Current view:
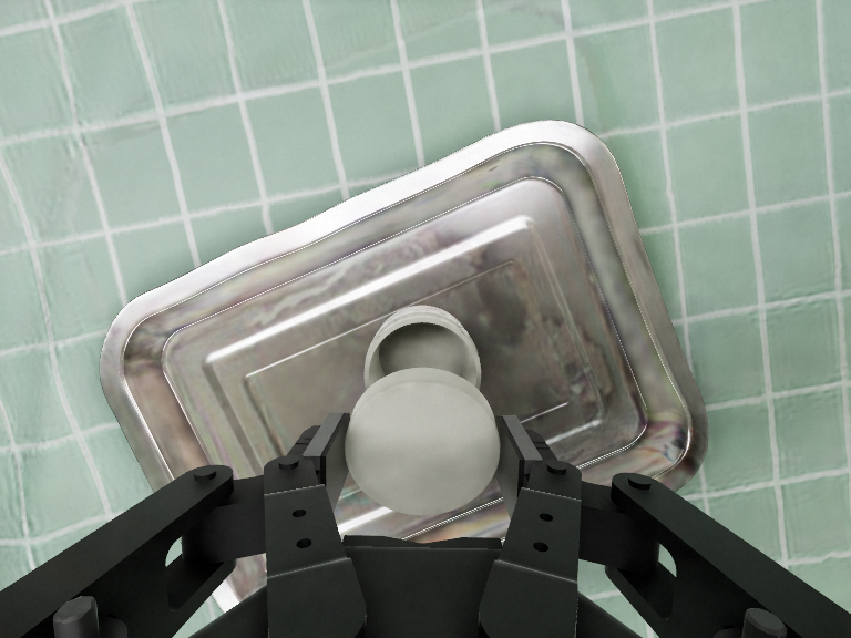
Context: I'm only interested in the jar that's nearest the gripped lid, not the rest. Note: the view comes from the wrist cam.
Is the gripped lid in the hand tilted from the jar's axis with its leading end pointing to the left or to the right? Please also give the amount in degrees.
1° right
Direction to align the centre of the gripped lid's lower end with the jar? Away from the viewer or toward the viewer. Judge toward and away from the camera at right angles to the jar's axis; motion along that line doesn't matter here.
toward
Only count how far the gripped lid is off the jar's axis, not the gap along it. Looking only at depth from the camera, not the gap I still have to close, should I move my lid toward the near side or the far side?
Toward the near side.
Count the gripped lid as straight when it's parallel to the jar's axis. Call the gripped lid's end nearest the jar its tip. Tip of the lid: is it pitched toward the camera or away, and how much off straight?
Toward, 11°
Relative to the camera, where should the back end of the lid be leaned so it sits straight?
Toward the camera
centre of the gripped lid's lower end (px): (422, 434)
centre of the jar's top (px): (422, 376)
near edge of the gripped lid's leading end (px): (420, 367)
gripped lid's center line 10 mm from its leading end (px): (422, 450)
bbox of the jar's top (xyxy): [364, 318, 480, 431]
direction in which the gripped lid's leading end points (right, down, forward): [0.00, -0.30, 0.95]
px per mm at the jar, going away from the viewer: 2.5
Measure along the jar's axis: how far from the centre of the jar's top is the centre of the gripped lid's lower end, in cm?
Unclear when looking along the axis: probably 0.50 to 2.20 cm. A look from the side would help.
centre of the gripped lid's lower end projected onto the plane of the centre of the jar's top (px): (422, 420)
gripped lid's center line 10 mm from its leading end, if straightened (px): (422, 445)
